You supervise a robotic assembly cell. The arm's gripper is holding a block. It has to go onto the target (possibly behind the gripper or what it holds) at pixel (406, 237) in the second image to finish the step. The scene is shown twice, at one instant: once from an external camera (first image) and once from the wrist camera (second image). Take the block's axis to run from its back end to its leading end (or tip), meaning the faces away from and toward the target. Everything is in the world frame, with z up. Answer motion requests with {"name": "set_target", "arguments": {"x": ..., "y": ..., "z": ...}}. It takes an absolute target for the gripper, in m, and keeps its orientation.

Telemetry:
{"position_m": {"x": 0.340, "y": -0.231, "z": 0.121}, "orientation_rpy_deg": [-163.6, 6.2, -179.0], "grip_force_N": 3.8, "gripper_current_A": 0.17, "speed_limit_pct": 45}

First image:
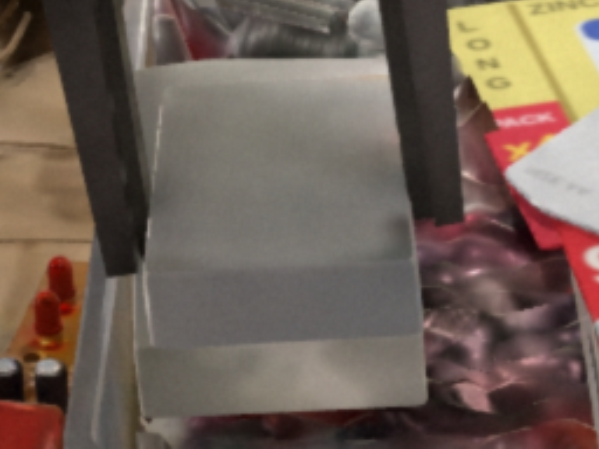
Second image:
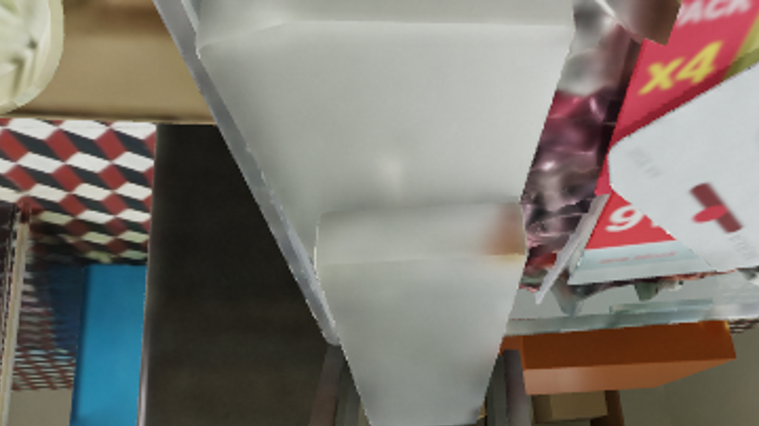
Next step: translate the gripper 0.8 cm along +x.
{"name": "set_target", "arguments": {"x": 0.348, "y": -0.231, "z": 0.121}}
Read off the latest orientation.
[-163.6, 6.2, -179.0]
